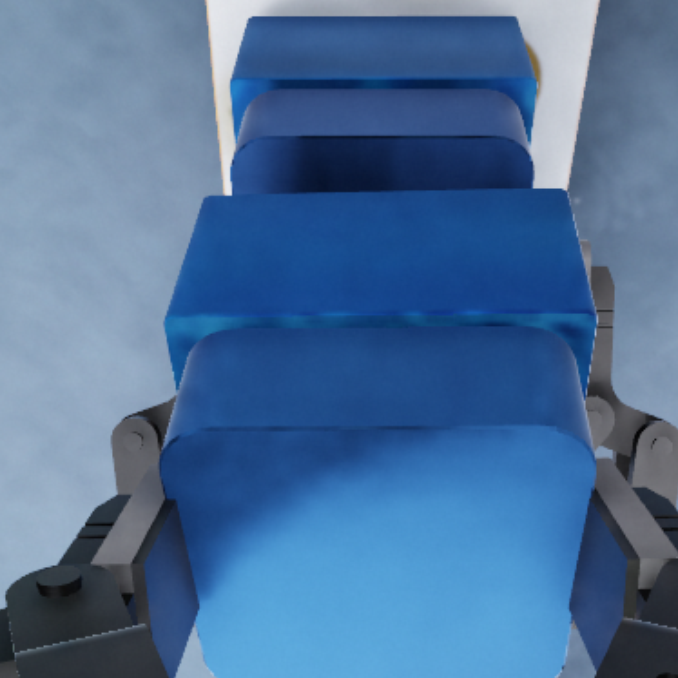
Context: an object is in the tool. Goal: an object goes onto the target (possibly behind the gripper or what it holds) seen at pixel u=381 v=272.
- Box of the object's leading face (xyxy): [200, 187, 570, 464]
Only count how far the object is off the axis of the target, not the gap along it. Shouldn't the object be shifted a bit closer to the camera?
Yes
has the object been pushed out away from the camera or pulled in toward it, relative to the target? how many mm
pushed out away from the camera, 3.1 mm
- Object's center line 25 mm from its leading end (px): [385, 426]
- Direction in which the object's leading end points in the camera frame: [0.03, -0.67, 0.74]
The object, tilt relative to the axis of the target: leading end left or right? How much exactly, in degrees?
1° right
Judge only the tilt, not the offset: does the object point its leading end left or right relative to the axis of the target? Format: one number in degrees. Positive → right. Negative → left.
+1
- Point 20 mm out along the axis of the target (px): [381, 327]
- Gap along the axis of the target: 20.7 mm
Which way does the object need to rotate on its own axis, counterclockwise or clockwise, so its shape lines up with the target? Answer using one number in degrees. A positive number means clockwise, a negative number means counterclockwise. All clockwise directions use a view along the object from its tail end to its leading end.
+1
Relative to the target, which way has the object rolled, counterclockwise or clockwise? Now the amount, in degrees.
1° counterclockwise
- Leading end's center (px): [387, 342]
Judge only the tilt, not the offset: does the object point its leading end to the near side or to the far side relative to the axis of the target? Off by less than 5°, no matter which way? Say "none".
none
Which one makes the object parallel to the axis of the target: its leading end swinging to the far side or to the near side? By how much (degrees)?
0°
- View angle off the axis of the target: 32°
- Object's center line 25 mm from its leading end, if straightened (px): [387, 426]
